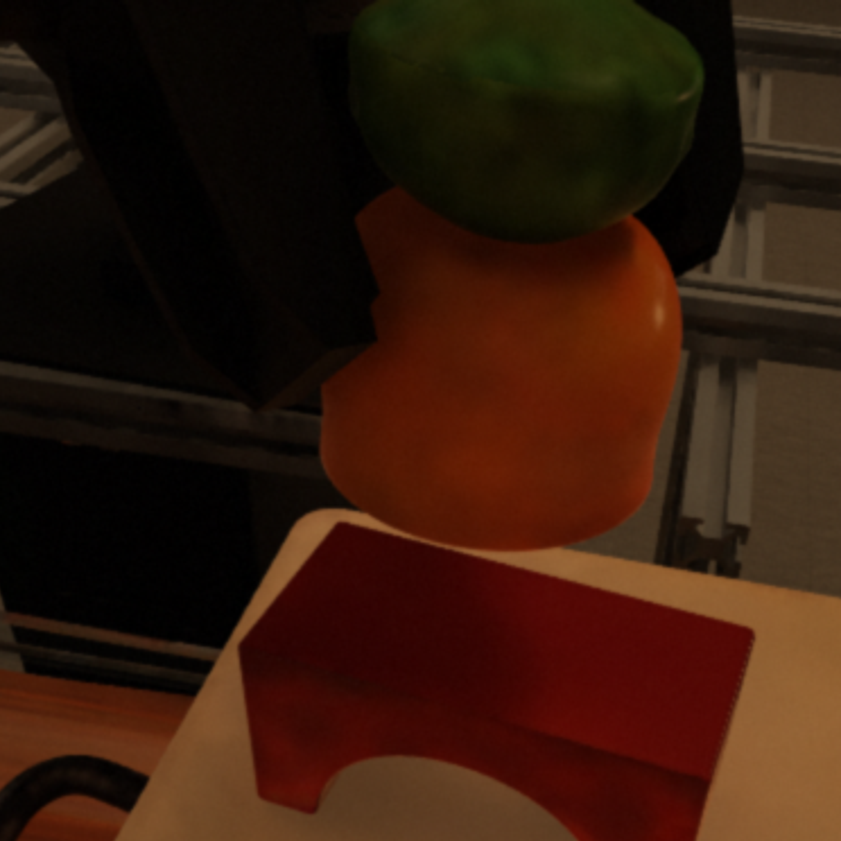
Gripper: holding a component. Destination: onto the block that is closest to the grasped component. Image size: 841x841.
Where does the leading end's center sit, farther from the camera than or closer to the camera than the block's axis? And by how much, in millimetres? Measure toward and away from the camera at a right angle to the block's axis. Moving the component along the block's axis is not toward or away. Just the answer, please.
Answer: closer, 0.4 mm
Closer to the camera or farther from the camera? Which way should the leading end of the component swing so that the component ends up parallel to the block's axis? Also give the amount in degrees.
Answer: farther, 2°
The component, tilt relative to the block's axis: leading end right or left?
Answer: left
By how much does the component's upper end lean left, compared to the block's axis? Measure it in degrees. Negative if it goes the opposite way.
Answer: -3
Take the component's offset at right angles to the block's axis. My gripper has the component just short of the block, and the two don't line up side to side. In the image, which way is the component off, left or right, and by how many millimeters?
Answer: Left, 2.9 mm
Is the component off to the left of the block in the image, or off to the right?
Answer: It's off to the left.
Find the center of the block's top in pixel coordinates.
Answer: (503, 634)
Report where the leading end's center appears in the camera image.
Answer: (487, 457)
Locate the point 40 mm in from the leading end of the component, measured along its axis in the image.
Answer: (525, 69)
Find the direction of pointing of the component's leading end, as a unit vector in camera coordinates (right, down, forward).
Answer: [-0.11, 0.75, 0.65]
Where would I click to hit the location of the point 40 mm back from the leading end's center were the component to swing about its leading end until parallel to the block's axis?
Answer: (504, 71)
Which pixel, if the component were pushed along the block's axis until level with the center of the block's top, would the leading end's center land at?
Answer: (480, 635)
